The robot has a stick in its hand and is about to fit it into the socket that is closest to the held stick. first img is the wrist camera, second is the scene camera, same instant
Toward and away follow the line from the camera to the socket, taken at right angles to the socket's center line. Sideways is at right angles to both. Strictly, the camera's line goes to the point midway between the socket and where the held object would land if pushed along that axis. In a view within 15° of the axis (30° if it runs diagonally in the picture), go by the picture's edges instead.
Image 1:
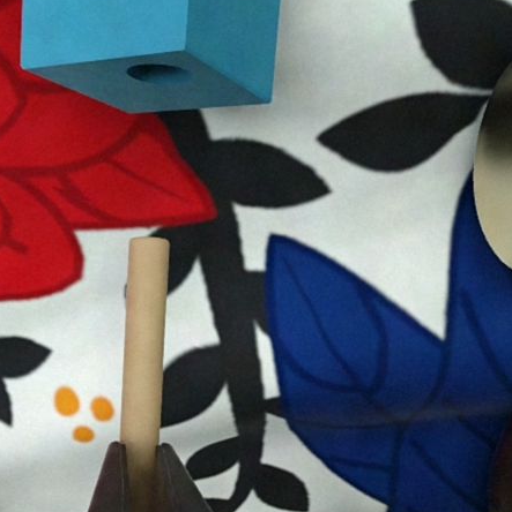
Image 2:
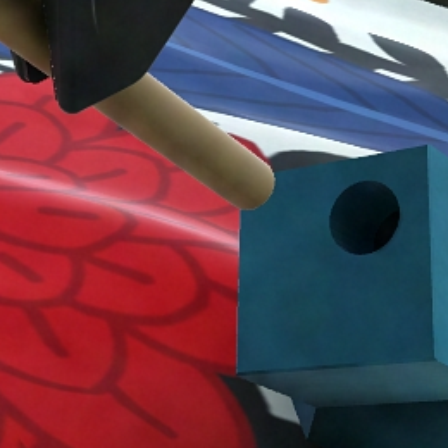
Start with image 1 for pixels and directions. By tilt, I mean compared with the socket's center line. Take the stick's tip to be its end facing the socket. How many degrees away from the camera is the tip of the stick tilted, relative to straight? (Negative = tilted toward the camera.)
4°
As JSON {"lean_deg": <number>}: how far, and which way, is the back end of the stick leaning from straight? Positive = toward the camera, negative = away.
{"lean_deg": 4}
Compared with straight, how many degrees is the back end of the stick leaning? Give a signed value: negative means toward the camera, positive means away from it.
-4°
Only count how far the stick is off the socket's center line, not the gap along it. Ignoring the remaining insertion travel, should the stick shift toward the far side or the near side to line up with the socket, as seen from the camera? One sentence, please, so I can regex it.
It should shift toward the near side.
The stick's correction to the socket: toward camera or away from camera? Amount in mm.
Toward camera, 4.4 mm.
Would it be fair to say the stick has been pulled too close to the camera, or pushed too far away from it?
pushed
